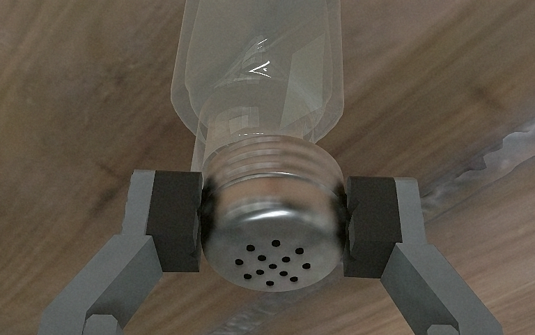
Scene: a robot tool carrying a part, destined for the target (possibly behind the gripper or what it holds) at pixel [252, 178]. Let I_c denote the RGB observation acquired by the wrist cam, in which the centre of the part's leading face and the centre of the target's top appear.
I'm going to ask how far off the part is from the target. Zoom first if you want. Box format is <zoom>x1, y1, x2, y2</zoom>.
<zoom>120, 5, 450, 335</zoom>
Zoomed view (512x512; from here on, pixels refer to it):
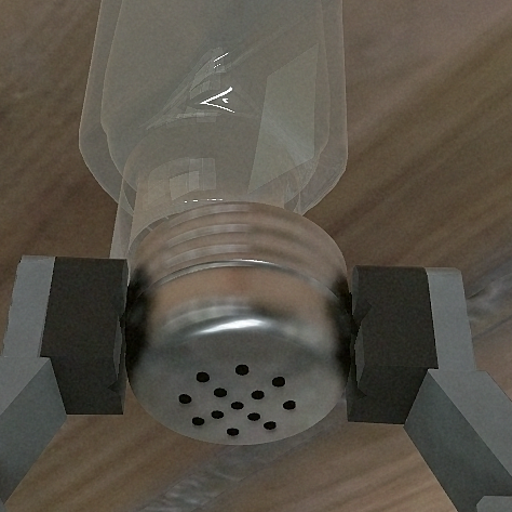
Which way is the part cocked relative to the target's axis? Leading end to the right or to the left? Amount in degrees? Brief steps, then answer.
Leading end at (238, 282)
20 mm back along its center line: (237, 390)
If it were straight, that would be at (235, 390)
The difference has a component of 2.3 px to the right
At about 7.37 px/mm, that's 2.3 / 7.37 = 0.3 mm
Its back end leans asin(0.3 / 20) = 1° that way, so its leading end points to the left
Final answer: Left, 1 deg
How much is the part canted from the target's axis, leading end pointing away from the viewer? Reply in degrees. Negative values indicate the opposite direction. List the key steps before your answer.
If it were straight, the part would be seen about 47° from end-on
It's seen about 47° from end-on
Its back end leans 47 - 47 = 0°
Final answer: 0
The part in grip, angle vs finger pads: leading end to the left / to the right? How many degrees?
0 deg
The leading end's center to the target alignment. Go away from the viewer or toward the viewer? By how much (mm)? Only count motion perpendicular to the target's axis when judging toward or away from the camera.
Away, 2.4 mm
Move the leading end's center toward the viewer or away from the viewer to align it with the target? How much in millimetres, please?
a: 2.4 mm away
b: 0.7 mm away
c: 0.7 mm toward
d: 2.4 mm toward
a
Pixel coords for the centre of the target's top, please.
(206, 269)
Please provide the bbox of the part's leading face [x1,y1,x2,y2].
[130, 201, 346, 350]
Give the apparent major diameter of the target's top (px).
192 px
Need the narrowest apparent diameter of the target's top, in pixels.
132 px
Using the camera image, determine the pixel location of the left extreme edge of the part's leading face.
(130, 278)
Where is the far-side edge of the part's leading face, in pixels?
(233, 349)
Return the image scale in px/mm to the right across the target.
6.4
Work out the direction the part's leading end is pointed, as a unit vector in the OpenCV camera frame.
[0.01, -0.71, 0.70]
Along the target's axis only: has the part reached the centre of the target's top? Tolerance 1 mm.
No
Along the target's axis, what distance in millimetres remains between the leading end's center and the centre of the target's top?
4.6 mm
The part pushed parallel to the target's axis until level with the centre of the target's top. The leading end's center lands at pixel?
(239, 260)
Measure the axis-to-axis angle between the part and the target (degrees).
1 deg
